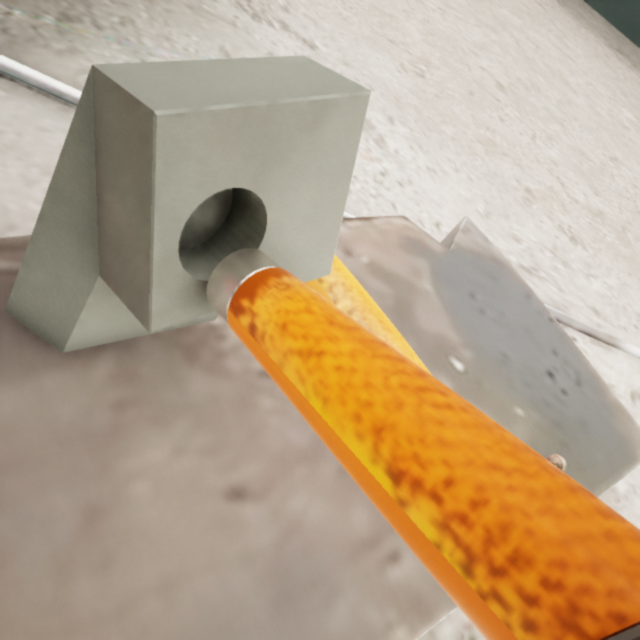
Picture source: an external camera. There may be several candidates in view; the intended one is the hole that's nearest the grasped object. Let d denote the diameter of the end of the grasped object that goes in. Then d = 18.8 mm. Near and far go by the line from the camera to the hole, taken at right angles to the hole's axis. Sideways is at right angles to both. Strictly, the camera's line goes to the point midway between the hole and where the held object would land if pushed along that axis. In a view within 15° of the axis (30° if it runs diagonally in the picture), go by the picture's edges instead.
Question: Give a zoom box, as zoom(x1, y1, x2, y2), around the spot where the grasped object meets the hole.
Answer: zoom(110, 180, 430, 500)
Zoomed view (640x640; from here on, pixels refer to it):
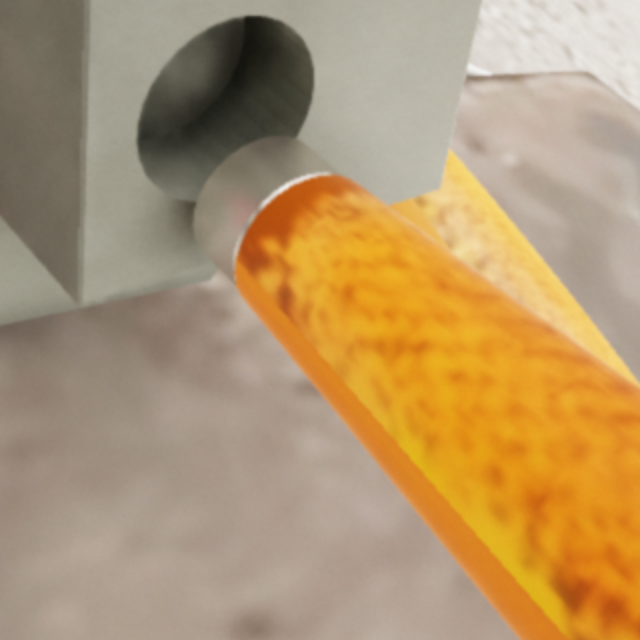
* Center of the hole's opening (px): [229, 112]
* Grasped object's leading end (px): [250, 194]
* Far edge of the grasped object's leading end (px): [287, 225]
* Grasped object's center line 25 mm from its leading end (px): [375, 313]
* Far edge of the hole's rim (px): [280, 159]
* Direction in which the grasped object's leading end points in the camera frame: [-0.61, -0.55, 0.57]
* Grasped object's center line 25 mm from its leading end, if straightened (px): [381, 313]
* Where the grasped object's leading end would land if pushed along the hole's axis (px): [235, 180]
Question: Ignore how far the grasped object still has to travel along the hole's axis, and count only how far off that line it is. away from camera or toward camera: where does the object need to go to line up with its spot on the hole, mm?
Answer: toward camera, 8.4 mm
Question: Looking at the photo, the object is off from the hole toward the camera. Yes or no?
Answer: No
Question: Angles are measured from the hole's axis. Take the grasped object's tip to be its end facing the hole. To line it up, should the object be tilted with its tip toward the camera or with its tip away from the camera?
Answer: Tilt it 2° with its tip toward the camera.
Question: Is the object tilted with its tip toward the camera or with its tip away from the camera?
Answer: It's tilted 2° with its tip away from the camera.
